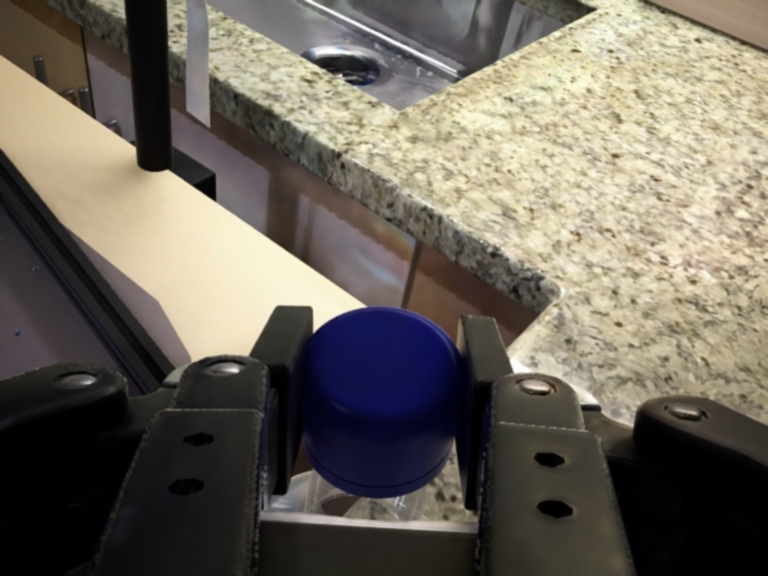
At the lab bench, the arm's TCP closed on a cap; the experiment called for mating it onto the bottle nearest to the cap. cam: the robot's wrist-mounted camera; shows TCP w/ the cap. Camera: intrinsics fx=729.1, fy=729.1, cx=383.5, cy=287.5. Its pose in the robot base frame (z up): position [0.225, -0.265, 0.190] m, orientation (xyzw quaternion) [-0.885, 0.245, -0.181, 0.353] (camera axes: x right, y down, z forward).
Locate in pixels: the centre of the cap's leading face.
[377, 431]
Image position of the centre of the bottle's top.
[367, 488]
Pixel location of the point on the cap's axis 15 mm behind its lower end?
[380, 383]
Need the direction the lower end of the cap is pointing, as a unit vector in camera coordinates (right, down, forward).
[-0.04, 0.72, 0.69]
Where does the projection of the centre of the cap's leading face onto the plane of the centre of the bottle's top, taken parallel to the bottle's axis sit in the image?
[366, 478]
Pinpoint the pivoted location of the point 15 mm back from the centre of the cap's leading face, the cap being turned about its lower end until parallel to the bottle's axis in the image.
[389, 384]
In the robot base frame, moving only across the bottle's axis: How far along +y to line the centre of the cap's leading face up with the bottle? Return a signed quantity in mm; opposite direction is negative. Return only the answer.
-2
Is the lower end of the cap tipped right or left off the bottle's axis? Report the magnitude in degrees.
6 degrees right
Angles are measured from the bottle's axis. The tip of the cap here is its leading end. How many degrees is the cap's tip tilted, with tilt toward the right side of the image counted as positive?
6°
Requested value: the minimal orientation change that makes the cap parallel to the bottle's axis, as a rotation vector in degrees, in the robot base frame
[4, 5, 0]
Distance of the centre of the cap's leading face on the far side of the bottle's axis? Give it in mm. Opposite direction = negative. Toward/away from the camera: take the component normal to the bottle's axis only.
2
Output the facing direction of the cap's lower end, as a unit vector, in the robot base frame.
[0.09, -0.06, -0.99]
